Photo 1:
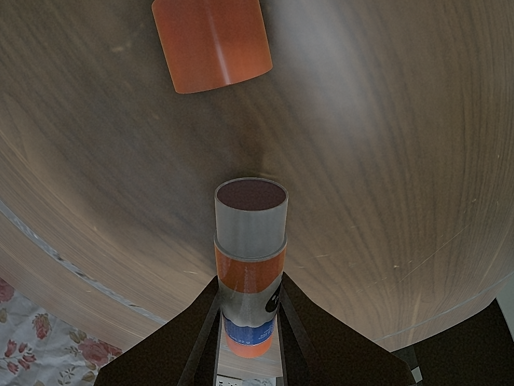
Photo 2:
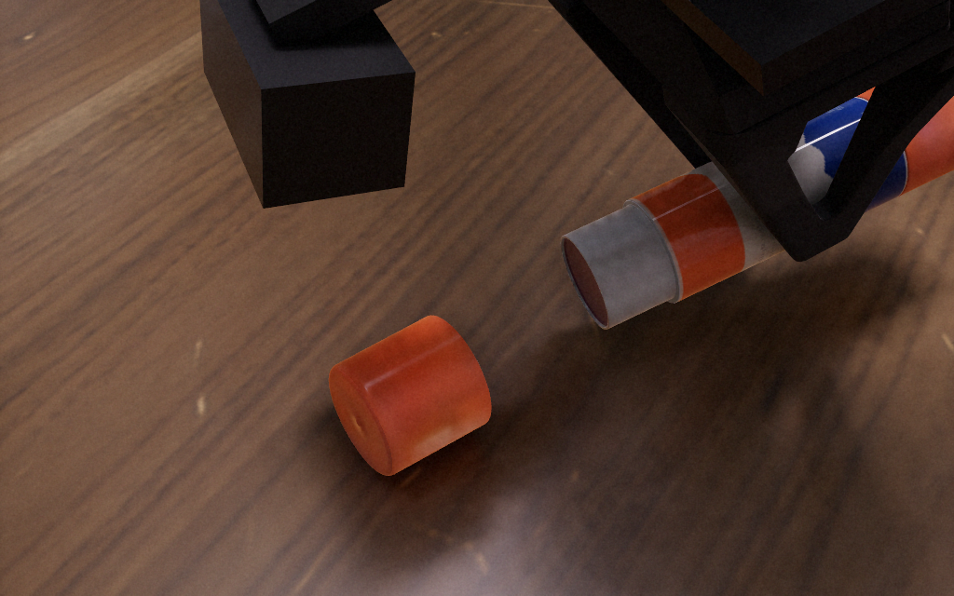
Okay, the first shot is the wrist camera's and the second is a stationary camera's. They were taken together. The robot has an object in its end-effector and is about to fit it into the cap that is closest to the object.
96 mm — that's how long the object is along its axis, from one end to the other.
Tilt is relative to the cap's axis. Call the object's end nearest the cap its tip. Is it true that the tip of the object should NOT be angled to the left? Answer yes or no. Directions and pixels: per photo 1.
no
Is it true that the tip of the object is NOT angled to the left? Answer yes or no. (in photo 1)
yes
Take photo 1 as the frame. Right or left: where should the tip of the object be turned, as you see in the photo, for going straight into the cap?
left
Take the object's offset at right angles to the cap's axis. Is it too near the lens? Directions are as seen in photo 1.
Yes
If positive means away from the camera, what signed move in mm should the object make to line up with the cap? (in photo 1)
+5.8 mm
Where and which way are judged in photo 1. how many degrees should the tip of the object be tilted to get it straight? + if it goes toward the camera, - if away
+10°
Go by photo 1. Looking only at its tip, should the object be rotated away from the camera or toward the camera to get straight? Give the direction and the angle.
Toward the camera, 10°
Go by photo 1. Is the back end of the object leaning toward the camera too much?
Yes
